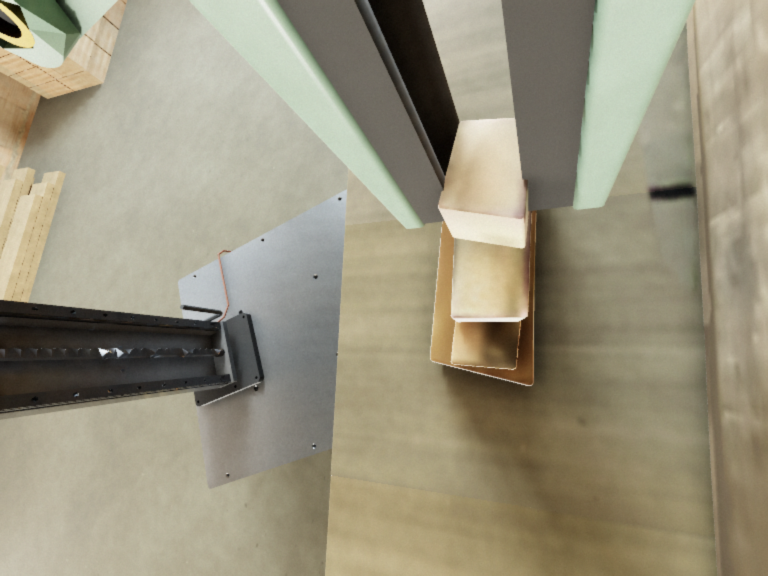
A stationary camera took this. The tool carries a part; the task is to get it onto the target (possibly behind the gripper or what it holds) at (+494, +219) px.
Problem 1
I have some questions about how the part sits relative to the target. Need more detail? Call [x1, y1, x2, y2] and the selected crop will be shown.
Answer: [310, 80, 640, 410]
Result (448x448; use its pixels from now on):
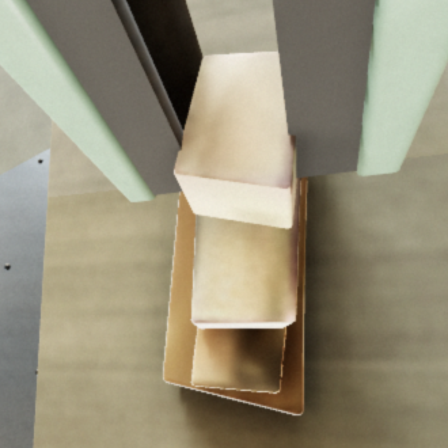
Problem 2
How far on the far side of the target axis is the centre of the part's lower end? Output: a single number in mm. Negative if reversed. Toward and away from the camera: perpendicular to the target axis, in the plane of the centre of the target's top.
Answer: +0.1
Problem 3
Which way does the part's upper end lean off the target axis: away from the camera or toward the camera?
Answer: Away
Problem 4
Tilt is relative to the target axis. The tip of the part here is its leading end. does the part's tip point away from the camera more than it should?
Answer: no
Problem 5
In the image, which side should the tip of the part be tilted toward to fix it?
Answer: Left
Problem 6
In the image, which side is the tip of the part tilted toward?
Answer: Right
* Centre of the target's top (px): [250, 189]
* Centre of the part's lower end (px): [251, 166]
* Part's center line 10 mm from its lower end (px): [240, 124]
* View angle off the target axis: 23.0 degrees
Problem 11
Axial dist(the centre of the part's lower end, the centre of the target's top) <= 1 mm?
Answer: No
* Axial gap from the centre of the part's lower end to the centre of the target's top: 8.7 mm
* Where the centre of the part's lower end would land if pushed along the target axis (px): [250, 188]
